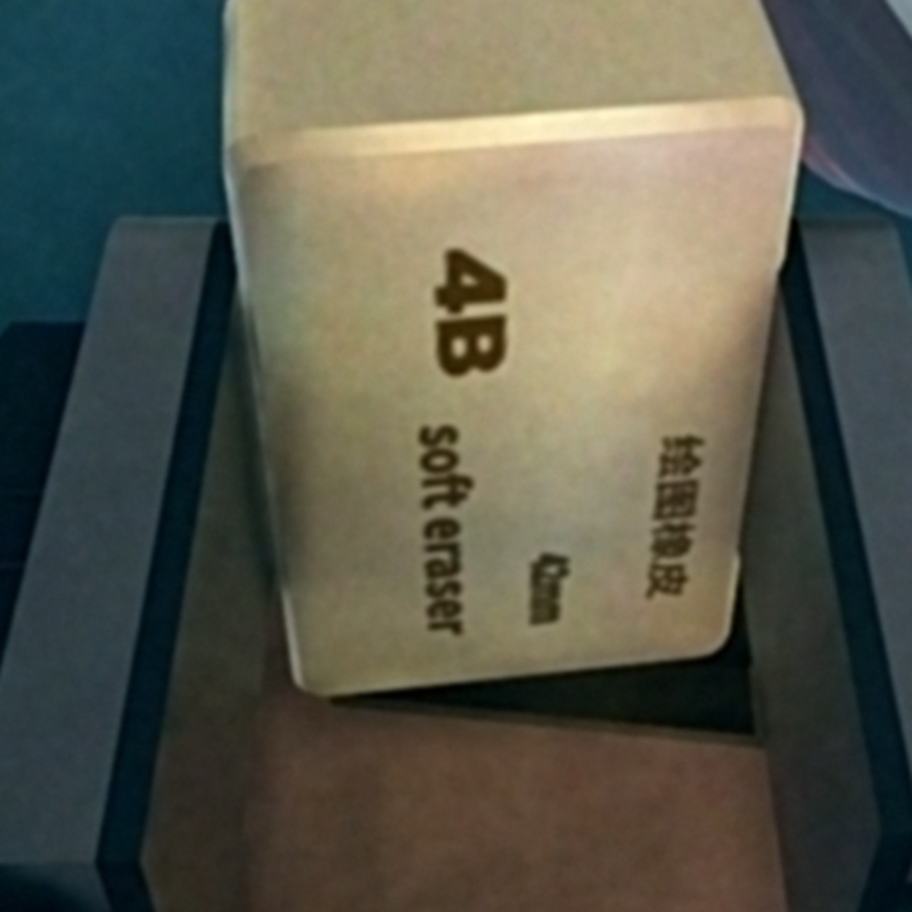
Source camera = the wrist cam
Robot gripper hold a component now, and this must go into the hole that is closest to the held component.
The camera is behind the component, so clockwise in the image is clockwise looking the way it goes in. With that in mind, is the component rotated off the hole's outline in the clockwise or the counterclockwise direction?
It's rotated off in the counterclockwise direction.
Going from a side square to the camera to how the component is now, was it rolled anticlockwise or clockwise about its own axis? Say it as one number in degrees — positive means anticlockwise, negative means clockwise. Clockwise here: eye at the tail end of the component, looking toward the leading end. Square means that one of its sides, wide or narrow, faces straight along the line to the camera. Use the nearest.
6
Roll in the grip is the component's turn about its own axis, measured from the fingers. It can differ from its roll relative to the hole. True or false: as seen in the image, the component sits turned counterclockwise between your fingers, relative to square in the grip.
True
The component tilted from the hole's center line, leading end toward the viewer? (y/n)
No
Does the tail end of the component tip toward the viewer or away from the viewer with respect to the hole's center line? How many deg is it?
4 degrees toward
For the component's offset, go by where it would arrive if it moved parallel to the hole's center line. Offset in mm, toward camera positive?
6 mm
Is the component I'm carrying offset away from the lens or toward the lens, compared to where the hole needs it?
It's offset toward the lens.
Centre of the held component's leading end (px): [507, 602]
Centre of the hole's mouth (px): [598, 604]
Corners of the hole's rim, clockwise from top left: [370, 473], [811, 528], [841, 744], [346, 695]
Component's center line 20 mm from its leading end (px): [503, 388]
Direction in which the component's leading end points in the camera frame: [-0.04, 0.73, 0.68]
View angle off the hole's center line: 39 degrees
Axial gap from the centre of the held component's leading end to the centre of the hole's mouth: 4 mm
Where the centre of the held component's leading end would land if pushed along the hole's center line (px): [496, 643]
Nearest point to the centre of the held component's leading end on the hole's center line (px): [611, 564]
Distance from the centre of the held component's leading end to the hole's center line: 8 mm
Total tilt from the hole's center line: 11 degrees
